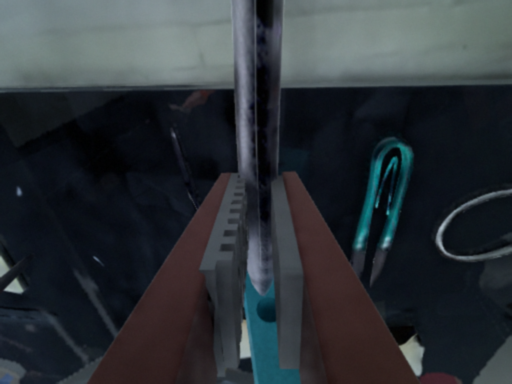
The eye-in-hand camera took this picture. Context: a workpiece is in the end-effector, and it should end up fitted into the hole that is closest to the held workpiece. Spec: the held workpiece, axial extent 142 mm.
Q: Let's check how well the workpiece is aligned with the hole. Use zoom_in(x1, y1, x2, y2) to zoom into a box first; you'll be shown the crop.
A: zoom_in(180, 170, 370, 360)
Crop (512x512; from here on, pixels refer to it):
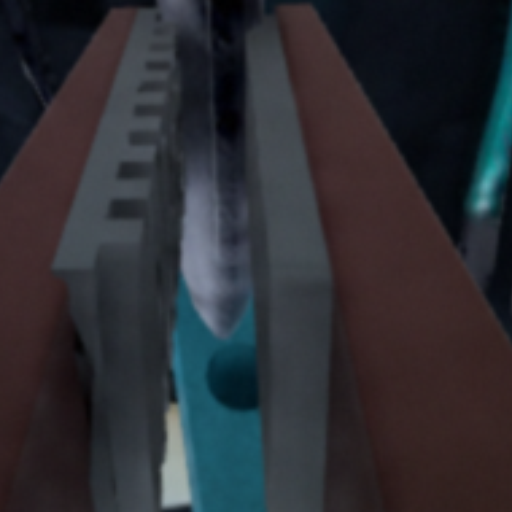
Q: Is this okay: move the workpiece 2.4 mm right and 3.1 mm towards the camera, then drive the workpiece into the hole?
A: Not yet. That move goes the wrong way. Shift the workpiece 2.4 mm right and 3.1 mm away from the camera. Then guide it straight in.
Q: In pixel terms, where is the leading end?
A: (223, 334)
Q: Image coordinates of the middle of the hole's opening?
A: (240, 375)
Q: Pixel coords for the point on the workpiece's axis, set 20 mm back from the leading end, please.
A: (220, 233)
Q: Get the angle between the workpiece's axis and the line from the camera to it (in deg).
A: 35
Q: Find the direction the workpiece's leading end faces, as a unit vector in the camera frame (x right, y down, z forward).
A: [0.03, 0.83, 0.56]
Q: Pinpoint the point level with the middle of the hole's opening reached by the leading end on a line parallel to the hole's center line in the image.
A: (224, 394)
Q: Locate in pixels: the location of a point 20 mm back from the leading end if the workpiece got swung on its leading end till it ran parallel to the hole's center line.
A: (222, 230)
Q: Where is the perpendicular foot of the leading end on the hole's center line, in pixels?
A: (240, 315)
